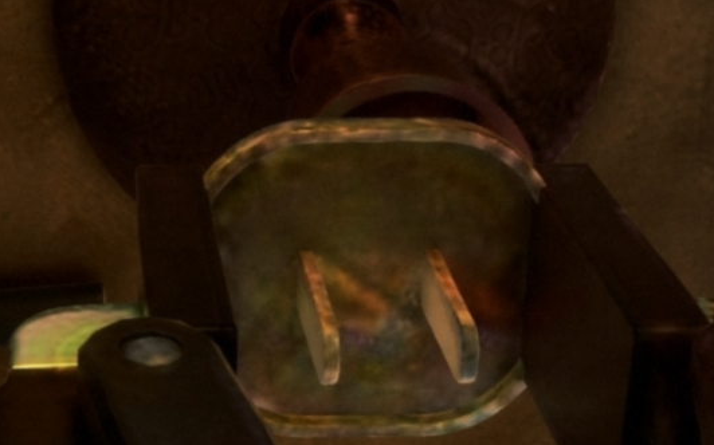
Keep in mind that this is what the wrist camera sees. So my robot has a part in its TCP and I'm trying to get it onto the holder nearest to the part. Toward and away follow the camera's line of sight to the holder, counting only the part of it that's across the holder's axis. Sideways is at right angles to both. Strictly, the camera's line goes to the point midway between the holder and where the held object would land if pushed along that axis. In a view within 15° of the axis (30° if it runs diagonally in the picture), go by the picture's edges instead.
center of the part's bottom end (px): [364, 272]
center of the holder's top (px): [410, 195]
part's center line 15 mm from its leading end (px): [392, 342]
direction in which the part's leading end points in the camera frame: [0.00, -0.30, 0.96]
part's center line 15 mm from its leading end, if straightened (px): [385, 336]
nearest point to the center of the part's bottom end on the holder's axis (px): [454, 291]
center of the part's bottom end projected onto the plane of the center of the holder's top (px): [333, 179]
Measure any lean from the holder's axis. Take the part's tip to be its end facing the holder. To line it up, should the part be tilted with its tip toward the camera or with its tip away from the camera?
Tilt it 3° with its tip away from the camera.
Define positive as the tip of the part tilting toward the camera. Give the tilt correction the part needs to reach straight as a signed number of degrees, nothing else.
-3
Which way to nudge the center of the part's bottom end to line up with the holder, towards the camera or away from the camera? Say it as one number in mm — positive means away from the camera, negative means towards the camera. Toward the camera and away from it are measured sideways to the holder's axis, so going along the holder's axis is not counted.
5
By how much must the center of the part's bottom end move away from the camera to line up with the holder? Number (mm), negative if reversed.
5
